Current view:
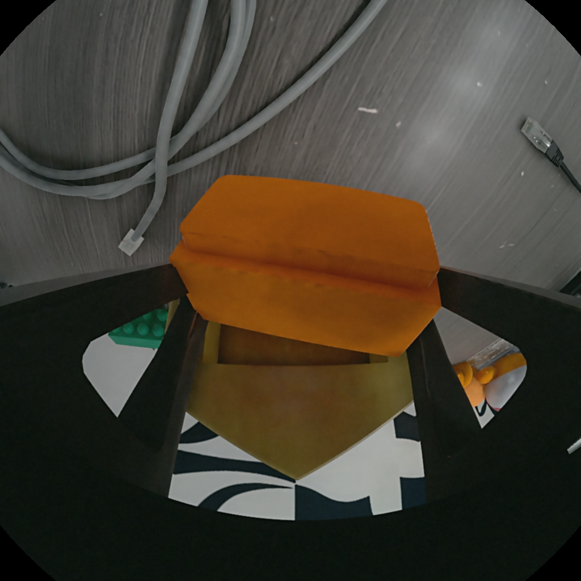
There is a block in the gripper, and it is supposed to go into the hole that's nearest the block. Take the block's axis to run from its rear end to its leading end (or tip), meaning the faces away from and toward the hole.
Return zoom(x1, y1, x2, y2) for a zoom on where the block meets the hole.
zoom(60, 160, 420, 520)
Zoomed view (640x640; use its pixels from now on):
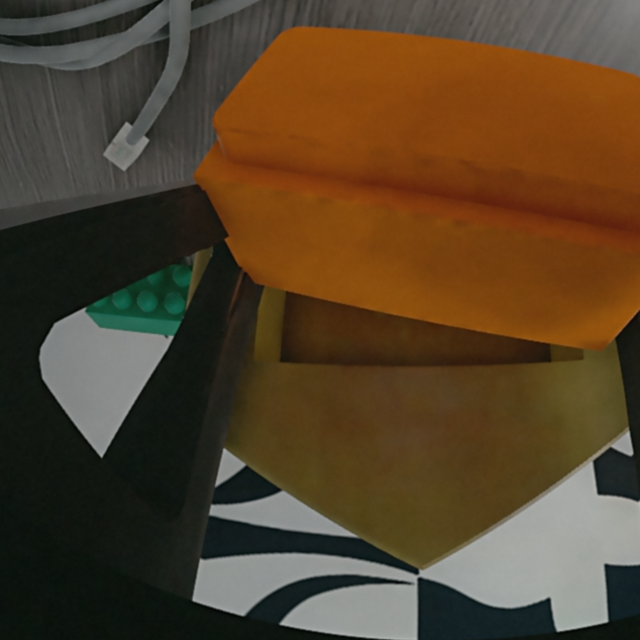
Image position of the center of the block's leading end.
(437,241)
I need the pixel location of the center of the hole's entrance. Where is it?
(420,279)
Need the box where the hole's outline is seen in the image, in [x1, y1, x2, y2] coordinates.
[253, 203, 584, 360]
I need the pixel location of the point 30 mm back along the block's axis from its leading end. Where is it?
(447,115)
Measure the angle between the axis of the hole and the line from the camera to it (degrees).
20.7 degrees
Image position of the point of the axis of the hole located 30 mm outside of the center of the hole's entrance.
(430,208)
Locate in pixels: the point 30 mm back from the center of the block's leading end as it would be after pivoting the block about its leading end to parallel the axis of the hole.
(455,143)
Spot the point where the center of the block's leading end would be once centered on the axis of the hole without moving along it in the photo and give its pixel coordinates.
(423,259)
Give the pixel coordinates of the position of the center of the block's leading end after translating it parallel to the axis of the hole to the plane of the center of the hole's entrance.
(433,263)
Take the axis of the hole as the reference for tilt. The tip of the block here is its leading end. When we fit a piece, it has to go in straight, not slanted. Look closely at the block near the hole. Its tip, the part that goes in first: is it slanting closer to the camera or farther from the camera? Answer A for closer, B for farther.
A
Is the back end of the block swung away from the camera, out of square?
Yes
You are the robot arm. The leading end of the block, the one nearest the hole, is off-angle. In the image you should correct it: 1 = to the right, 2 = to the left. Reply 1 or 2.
2
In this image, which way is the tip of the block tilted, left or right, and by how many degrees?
Right, 3.1 degrees
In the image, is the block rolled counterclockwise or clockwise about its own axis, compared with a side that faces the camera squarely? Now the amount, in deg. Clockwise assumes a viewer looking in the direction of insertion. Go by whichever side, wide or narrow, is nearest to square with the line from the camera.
clockwise, 6.8 degrees
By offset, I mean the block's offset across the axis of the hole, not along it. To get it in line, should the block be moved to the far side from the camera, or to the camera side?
To the camera side, 4.1 mm.
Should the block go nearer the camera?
Yes
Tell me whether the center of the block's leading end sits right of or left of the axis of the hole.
right
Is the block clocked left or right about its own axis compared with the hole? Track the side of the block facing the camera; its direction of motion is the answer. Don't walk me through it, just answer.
left
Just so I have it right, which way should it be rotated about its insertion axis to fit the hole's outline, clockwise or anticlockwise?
Anticlockwise
